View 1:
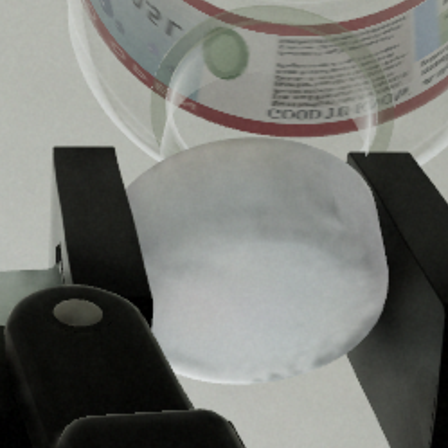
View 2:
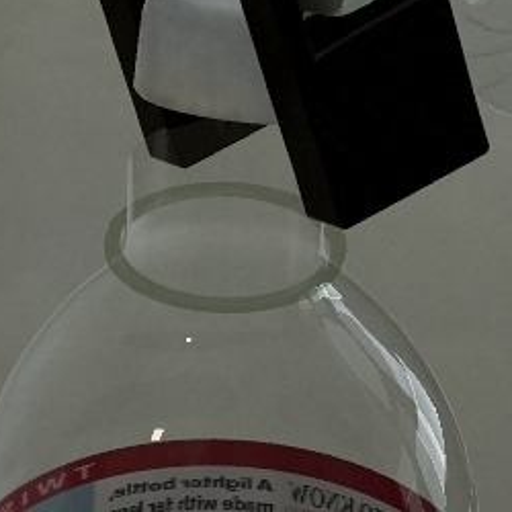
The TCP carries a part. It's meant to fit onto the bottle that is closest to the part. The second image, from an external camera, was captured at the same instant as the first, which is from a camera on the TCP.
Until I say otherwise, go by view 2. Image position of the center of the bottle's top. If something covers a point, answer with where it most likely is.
(227, 166)

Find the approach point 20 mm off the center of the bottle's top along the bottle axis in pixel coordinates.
(230, 11)

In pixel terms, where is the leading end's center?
(259, 100)

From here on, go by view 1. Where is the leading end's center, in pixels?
(239, 226)

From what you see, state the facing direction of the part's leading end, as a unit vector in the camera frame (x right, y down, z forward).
[0.03, -0.71, 0.70]

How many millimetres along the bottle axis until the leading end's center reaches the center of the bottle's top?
8 mm

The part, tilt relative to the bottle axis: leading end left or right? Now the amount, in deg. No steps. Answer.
13.8° left

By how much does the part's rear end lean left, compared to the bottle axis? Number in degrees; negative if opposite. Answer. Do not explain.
-13.8

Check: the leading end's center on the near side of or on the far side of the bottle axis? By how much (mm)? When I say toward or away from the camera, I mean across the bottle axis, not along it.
3 mm to the far side

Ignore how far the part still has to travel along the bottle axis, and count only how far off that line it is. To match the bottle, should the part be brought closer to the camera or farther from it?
Closer

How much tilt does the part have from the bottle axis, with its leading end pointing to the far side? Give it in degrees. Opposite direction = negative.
-13.5

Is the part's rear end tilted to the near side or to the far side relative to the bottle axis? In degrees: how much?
13.5° to the far side

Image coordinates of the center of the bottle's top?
(261, 161)

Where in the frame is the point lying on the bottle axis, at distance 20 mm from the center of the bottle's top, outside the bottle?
(243, 267)

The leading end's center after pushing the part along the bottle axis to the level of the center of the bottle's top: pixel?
(246, 184)

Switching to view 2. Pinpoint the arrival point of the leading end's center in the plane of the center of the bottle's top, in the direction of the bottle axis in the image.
(257, 163)

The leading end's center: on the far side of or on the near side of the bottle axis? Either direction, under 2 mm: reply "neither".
neither

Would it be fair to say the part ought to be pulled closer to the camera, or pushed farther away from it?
pulled
